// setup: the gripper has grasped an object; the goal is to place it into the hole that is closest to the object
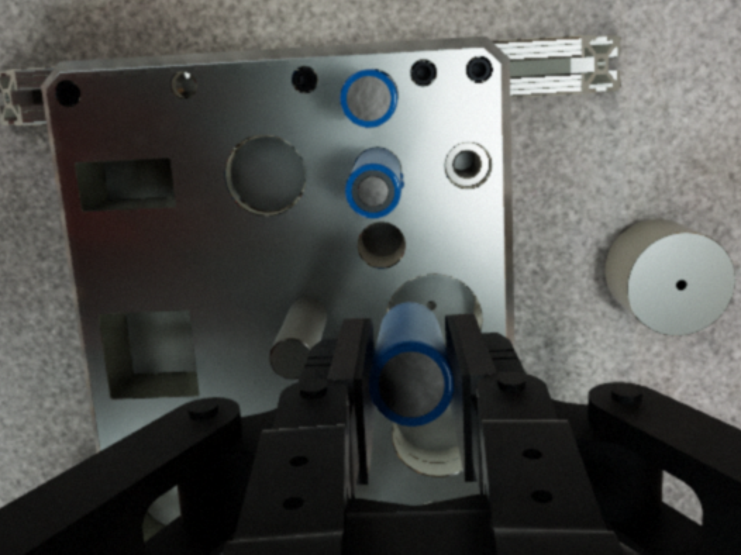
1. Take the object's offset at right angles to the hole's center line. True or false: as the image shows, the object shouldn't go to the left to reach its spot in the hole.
False
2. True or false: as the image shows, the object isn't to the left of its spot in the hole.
True
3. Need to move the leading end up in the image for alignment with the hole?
Yes
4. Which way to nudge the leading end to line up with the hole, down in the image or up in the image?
Up
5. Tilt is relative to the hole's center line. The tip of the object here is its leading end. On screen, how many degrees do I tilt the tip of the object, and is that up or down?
11°, up
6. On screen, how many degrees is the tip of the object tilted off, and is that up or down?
11°, down
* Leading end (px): (409, 331)
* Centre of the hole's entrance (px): (381, 245)
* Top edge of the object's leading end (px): (410, 301)
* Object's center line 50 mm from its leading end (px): (410, 369)
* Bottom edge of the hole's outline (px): (381, 267)
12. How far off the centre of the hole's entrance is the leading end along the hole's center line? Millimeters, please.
Can't tell exactly from nearly end-on: about 50 to 78 mm. A side view would settle it.
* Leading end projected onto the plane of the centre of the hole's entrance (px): (405, 271)
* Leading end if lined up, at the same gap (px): (378, 297)
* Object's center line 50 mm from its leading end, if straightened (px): (415, 410)
